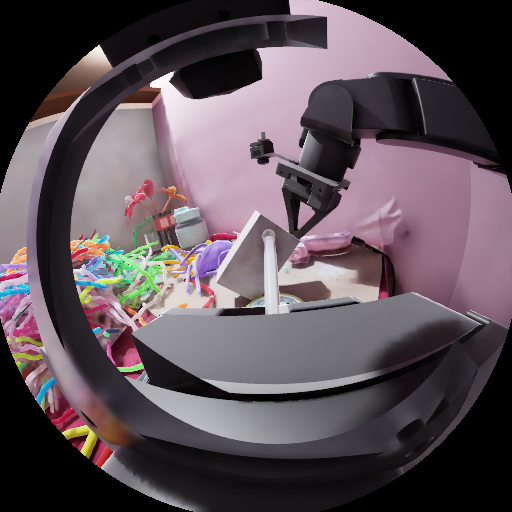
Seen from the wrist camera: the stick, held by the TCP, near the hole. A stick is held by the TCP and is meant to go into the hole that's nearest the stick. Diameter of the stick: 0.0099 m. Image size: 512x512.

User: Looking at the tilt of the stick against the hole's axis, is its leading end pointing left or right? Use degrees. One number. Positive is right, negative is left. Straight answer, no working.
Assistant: 9
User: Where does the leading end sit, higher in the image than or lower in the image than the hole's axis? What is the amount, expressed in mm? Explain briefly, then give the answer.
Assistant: Leading end at (269, 240), hole at (268, 235)
Gap along the axis ≈ 2.7 mm
Pushed straight in, it lands at (268, 239)
Its miss has a component of 4.1 px down in the image
Scale that way ≈ 1.07 px/mm
Offset = 4.1 / 1.07 = 3.8 mm
Answer: Lower, 3.8 mm
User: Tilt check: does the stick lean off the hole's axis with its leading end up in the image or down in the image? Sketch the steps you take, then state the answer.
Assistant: Leading end at (269, 240)
50 mm back along its center line: (271, 286)
If it were straight, that would be at (286, 260)
The difference has a component of 28.6 px down in the image
At about 1.35 px/mm, that's 28.6 / 1.35 = 21.2 mm
Its tail end leans asin(21.2 / 50) = 25° that way, so its leading end points up in the image
Answer: Up
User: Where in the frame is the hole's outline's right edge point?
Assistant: (274, 235)
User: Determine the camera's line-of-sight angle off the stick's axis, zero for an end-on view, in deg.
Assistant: 40 degrees
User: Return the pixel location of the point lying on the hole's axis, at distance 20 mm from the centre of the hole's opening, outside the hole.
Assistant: (273, 241)
